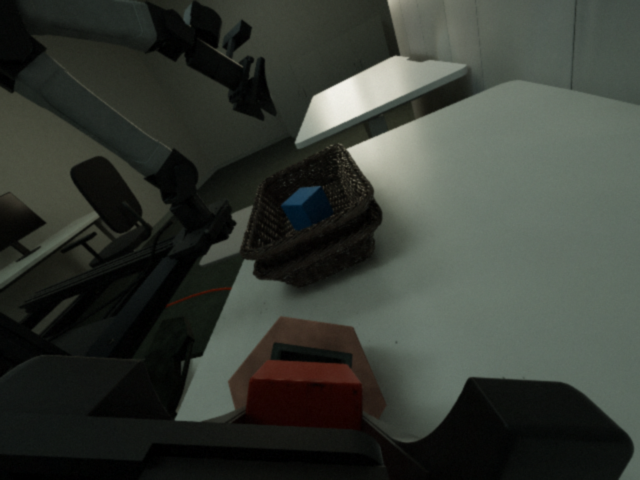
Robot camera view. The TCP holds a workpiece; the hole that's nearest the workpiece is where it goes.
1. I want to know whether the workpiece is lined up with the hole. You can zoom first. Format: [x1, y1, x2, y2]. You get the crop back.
[220, 280, 420, 480]
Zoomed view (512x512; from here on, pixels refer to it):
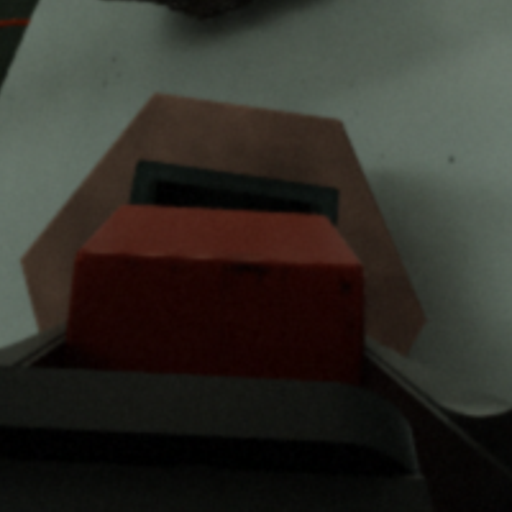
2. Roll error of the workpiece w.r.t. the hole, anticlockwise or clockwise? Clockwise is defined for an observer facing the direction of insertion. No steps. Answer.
Anticlockwise
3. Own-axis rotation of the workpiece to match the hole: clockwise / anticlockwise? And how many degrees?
5 degrees clockwise
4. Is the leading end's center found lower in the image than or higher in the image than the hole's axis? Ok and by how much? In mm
2.3 mm lower
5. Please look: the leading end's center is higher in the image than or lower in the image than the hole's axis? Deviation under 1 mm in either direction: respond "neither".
Lower
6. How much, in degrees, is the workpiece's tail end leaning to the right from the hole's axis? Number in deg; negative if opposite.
0
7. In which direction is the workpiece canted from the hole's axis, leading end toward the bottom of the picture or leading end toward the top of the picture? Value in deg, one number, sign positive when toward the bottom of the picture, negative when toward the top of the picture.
-6
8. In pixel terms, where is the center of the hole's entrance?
(222, 290)
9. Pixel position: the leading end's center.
(216, 327)
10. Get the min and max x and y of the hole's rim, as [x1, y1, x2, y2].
[113, 178, 321, 412]
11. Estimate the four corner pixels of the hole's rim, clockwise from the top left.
(150, 178), (321, 204), (302, 412), (113, 384)
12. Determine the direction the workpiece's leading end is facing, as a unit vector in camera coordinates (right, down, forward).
[-0.03, 0.26, 0.96]
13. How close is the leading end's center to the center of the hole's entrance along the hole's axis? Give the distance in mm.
Can't tell exactly from nearly end-on: probably 29 to 52 mm. A look from the side would settle it.
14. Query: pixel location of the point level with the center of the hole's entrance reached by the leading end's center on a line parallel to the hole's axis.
(218, 299)
